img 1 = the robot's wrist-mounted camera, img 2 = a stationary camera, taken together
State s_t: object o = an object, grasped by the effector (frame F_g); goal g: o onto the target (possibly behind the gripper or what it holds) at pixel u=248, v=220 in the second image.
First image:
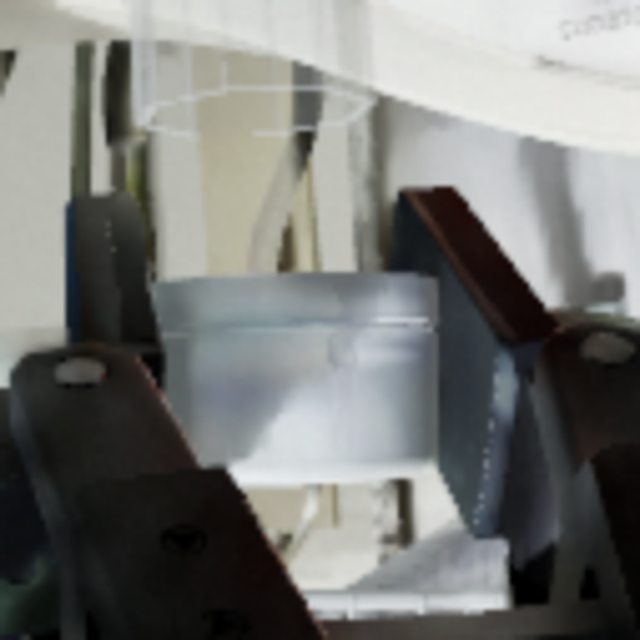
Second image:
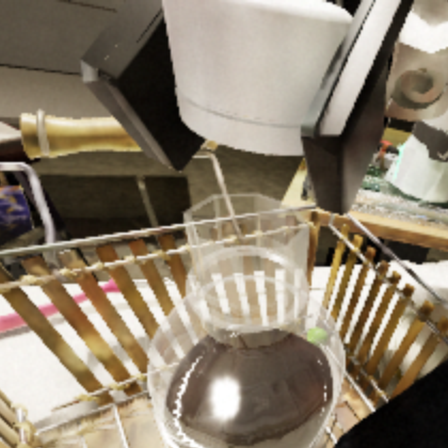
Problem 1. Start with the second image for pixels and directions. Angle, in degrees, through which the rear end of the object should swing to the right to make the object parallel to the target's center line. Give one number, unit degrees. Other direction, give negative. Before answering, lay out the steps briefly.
Leading end at (266, 122)
10 mm back along its center line: (264, 62)
If it were straight, that would be at (266, 62)
The difference has a component of 2.0 px to the left
At about 5.98 px/mm, that's 2.0 / 5.98 = 0.3 mm
Its rear end leans asin(0.3 / 10) = 2° that way, so its leading end points to the right
Final answer: 2
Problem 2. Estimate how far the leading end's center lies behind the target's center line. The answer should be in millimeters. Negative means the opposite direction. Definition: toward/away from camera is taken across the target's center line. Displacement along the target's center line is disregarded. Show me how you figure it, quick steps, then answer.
The second image: leading end at (266, 122), target at (248, 220)
The first image: leading end at (284, 284), target at (253, 113)
Let g be the gap along the axis, d the offset away from the second image's camera, and s the offset to the right in the second image
s ≈ 4.2 mm
In the second image it looks 19.1 mm out along the axis: 0.86 g + 0.52 d - 0.02 s = 19.1
In the first image it looks 17.4 mm out along the axis: 0.98 g - 0.19 d - 0.07 s = 17.4
Solving: g = 19.1 mm, d = 5.3 mm
Final answer: 5.3
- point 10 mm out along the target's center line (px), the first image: (258, 206)
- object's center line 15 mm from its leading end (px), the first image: (287, 433)
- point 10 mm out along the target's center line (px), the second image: (246, 176)
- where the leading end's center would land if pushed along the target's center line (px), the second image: (267, 209)
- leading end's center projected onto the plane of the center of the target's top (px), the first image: (273, 99)
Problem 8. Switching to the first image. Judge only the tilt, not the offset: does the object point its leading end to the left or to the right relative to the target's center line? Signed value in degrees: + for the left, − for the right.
-2
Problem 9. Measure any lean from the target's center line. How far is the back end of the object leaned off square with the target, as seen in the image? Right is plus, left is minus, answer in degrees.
-2°
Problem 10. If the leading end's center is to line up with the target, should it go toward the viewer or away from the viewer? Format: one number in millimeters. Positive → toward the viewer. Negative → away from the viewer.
-6.5
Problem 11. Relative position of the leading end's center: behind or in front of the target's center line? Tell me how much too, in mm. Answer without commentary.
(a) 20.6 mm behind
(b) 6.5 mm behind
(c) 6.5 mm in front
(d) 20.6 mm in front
c
